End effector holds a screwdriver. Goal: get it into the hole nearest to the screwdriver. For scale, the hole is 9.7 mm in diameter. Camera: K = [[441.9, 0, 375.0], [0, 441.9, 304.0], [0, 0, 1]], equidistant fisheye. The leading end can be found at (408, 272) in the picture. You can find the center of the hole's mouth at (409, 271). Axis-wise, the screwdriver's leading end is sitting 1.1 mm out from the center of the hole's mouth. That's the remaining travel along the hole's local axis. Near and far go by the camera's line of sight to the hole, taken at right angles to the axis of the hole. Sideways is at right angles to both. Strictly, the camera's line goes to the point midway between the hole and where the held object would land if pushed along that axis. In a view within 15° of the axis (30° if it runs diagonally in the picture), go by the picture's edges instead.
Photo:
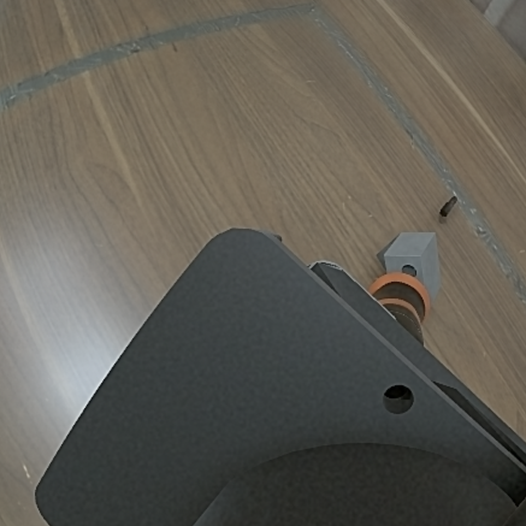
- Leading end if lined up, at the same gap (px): (408, 272)
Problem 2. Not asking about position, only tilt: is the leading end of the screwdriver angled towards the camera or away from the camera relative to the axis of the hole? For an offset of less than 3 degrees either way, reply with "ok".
Away
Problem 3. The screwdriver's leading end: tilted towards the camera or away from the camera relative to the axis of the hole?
Away
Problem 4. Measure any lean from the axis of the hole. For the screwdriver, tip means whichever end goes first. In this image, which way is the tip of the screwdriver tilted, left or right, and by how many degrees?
Left, 4 degrees
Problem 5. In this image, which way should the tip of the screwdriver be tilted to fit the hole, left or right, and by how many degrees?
Right, 4 degrees
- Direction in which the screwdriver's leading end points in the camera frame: [0.18, -0.37, 0.91]
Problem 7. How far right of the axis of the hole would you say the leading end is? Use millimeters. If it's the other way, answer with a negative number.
0.2
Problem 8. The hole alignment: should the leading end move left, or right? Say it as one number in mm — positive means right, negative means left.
-0.2
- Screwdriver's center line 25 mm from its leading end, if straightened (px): (395, 293)
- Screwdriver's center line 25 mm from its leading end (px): (403, 286)
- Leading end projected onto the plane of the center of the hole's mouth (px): (409, 271)
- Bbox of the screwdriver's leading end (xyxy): [402, 266, 415, 279]
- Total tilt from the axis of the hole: 16 degrees
